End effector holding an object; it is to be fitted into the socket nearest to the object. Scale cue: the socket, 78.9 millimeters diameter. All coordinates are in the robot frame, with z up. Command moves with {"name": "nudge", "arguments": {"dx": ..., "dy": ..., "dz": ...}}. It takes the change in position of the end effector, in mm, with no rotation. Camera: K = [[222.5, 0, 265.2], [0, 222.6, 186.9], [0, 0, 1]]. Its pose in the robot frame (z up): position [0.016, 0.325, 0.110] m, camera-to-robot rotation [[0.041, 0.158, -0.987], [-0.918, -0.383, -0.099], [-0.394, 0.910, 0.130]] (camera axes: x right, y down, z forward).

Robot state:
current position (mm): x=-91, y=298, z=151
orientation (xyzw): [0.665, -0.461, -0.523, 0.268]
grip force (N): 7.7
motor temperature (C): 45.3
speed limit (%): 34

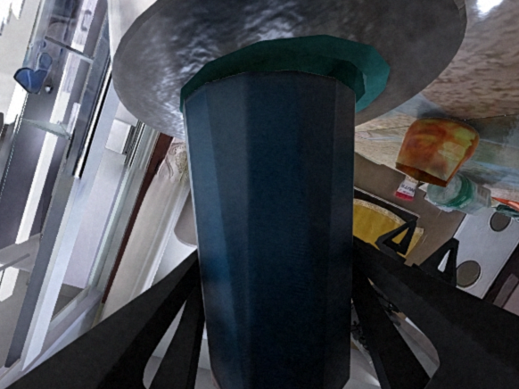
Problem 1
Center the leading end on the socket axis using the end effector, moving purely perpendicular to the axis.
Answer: {"name": "nudge", "arguments": {"dx": -5, "dy": -7, "dz": -2}}
